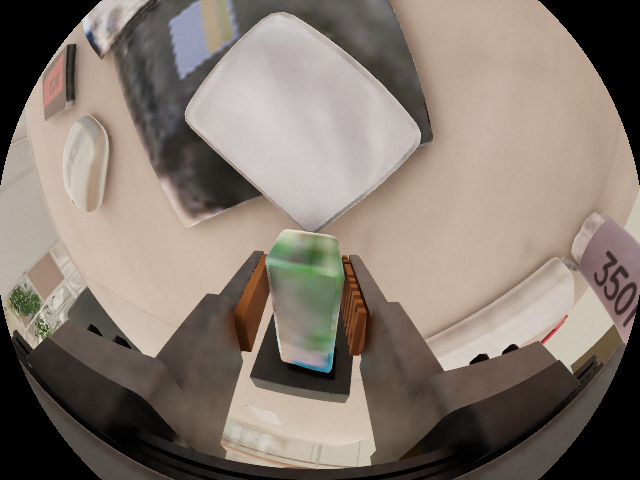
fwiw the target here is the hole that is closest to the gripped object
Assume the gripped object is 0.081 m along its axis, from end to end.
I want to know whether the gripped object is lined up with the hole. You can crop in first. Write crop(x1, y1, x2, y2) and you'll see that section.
crop(170, 210, 390, 430)
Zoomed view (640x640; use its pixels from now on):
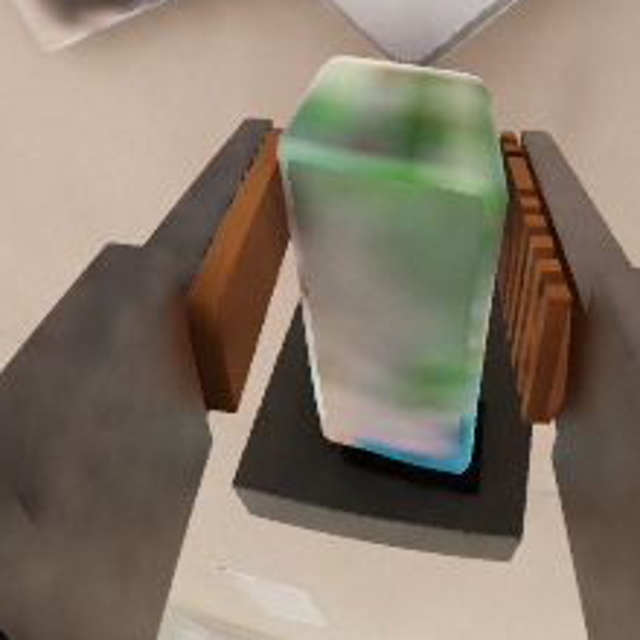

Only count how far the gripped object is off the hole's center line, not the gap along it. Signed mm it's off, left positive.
3 mm

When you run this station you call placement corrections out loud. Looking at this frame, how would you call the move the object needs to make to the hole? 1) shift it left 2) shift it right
2

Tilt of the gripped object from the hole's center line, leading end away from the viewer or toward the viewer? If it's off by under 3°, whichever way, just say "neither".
neither

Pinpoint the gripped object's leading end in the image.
[402, 418]

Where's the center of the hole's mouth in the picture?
[417, 437]

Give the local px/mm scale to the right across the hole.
4.5

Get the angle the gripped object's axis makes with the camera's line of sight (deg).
27

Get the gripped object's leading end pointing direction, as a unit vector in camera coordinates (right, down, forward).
[-0.03, 0.83, 0.55]

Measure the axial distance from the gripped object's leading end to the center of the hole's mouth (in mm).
11

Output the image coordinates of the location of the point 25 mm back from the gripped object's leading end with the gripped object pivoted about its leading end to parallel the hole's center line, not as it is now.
[401, 358]

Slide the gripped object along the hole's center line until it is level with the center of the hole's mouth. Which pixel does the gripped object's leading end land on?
[403, 438]
